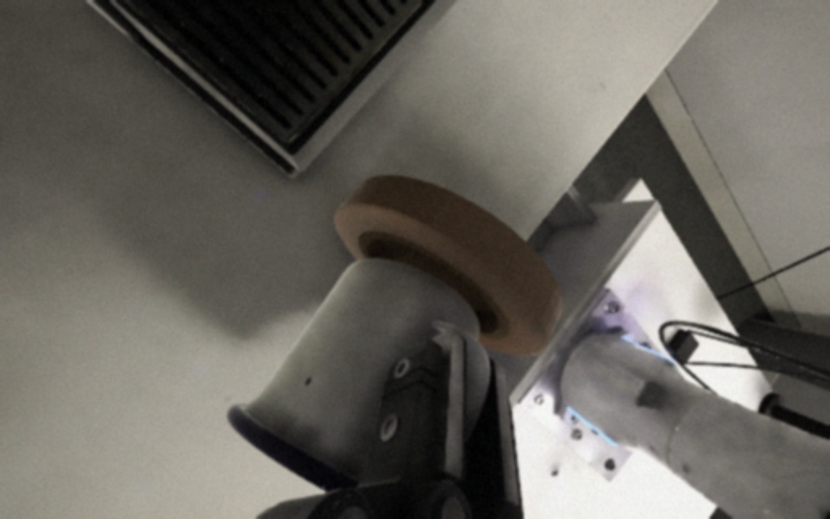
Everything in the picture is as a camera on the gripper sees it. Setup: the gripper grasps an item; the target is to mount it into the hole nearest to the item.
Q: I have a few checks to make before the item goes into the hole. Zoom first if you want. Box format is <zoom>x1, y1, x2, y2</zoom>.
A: <zoom>200, 99, 620, 519</zoom>
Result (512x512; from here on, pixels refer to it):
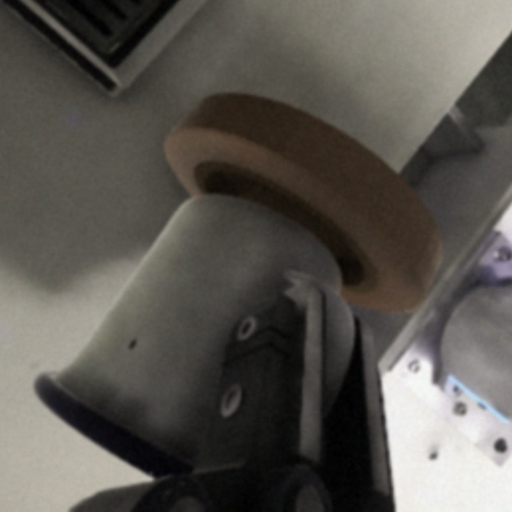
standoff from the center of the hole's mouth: 8.7 mm
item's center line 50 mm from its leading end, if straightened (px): (193, 345)
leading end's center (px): (259, 246)
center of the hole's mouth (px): (278, 232)
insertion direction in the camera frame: [0.54, -0.76, 0.35]
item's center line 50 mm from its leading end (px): (206, 353)

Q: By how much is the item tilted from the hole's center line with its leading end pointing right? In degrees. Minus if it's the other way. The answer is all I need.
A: -7.1

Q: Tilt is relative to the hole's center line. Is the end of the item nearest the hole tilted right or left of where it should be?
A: left

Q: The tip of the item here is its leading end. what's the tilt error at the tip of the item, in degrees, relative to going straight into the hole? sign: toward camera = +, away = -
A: -11.2°

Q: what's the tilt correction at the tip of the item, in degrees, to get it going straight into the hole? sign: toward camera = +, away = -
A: +11.2°
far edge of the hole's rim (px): (265, 249)
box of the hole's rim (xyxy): [204, 170, 364, 285]
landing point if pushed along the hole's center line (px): (269, 231)
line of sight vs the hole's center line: 73.2 deg

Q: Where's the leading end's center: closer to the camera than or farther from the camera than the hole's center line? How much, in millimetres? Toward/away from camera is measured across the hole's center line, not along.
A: Unclear from this view: probably between 3.0 mm farther and 16.0 mm farther. I'd look again from closer, or from another side.

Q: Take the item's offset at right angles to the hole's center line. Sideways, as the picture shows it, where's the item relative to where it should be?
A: Too far left

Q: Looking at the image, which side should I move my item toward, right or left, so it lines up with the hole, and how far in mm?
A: Right, 3.7 mm
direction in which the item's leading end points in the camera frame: [0.40, -0.75, 0.53]
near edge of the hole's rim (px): (299, 203)
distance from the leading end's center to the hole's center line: 8.0 mm
